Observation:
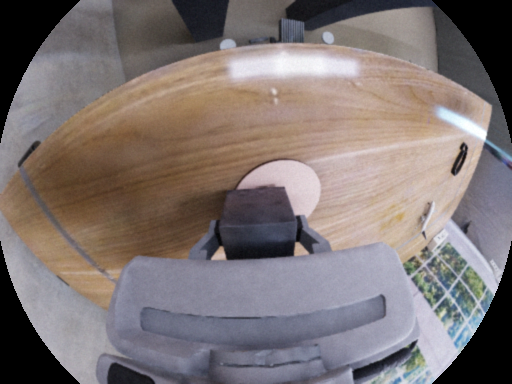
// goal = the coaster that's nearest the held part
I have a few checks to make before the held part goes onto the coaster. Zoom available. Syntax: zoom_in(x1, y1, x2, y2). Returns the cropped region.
zoom_in(120, 50, 390, 320)
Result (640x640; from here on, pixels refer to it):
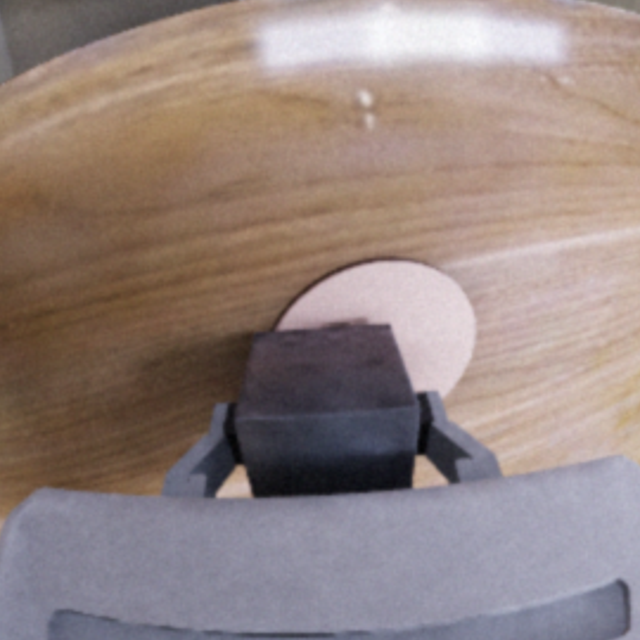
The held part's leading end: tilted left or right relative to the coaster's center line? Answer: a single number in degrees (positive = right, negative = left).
+7
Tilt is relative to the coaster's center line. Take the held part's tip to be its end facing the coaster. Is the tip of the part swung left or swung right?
It's swung right.
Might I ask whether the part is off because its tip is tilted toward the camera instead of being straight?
No
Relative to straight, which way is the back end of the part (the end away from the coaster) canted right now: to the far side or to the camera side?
Camera side
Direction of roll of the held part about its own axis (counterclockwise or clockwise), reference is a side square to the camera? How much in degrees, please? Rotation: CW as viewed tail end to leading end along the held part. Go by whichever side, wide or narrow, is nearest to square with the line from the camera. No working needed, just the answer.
counterclockwise, 1°
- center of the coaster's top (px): [376, 363]
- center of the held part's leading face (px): [326, 385]
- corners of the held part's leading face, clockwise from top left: [253, 331], [390, 322], [388, 431], [271, 438]
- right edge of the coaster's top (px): [476, 322]
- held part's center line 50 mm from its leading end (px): [331, 474]
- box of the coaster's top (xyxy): [263, 261, 476, 439]
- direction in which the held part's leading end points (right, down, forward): [-0.02, -0.47, 0.88]
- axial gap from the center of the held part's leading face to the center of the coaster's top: 8.4 mm
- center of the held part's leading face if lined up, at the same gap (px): [382, 375]
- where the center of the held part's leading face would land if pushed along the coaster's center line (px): [322, 372]
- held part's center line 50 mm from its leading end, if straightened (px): [357, 484]
